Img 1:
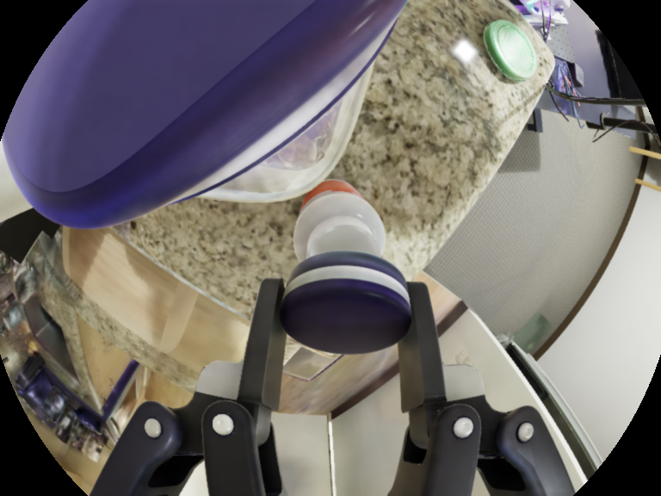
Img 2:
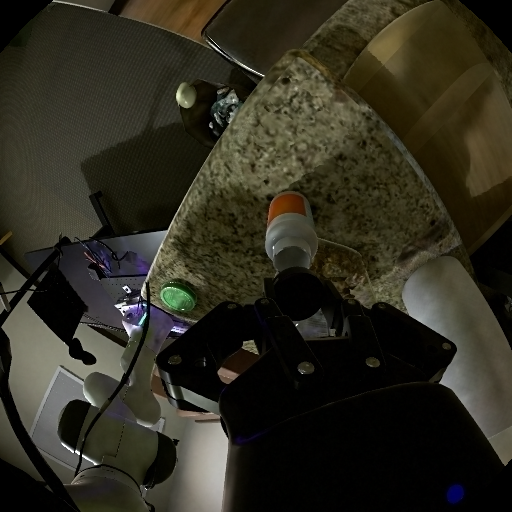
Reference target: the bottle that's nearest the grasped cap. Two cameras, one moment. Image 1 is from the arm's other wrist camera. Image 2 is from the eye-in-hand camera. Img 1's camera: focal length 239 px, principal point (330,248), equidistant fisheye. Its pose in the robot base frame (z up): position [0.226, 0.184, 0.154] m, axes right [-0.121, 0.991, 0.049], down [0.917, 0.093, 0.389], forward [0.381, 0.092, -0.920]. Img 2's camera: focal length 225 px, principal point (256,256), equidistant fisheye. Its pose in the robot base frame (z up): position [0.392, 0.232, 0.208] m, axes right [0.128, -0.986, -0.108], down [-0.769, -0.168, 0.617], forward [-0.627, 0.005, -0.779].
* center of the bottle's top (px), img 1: (344,260)
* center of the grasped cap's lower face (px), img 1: (346,292)
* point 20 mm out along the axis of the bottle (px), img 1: (349,284)
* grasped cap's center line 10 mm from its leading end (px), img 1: (345,318)
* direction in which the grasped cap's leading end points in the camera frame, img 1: [0.09, -0.68, 0.72]
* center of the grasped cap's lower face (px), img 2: (295,290)
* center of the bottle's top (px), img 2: (292,262)
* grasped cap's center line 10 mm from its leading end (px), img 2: (297,296)
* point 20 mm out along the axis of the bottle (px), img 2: (292,278)
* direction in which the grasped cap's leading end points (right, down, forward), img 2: [-0.03, -0.31, 0.95]
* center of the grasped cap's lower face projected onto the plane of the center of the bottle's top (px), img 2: (294,264)
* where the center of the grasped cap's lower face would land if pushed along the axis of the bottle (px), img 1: (339,254)

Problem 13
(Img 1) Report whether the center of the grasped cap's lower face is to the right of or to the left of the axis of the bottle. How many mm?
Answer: left, 1.5 mm

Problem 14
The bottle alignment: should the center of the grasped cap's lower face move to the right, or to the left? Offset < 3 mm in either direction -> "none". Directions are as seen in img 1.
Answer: none

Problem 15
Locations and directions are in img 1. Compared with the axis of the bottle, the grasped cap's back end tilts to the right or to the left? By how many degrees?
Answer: left, 12°

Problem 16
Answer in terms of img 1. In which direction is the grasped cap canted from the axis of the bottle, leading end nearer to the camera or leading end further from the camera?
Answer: nearer

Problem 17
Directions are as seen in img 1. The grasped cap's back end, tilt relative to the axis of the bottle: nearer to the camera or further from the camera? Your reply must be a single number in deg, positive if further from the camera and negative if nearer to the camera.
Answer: +19

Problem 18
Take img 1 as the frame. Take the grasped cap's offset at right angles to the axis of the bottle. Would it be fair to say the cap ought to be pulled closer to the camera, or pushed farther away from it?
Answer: pushed

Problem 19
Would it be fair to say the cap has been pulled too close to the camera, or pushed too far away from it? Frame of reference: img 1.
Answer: pulled
